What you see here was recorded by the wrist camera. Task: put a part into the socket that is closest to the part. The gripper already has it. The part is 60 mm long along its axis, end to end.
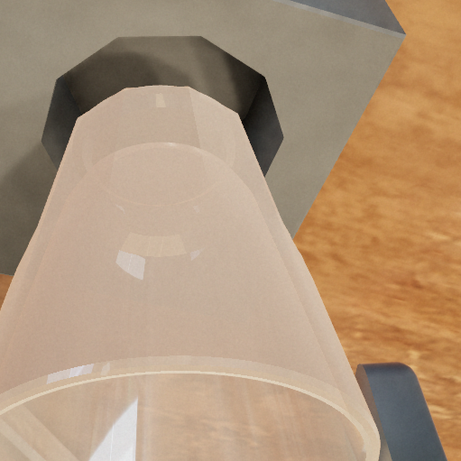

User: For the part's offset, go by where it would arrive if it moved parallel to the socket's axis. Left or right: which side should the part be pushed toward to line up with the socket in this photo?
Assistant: right
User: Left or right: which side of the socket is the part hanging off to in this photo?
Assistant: left
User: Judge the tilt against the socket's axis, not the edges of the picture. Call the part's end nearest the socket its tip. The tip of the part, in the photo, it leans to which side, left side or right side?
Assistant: left
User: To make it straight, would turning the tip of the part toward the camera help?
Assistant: No
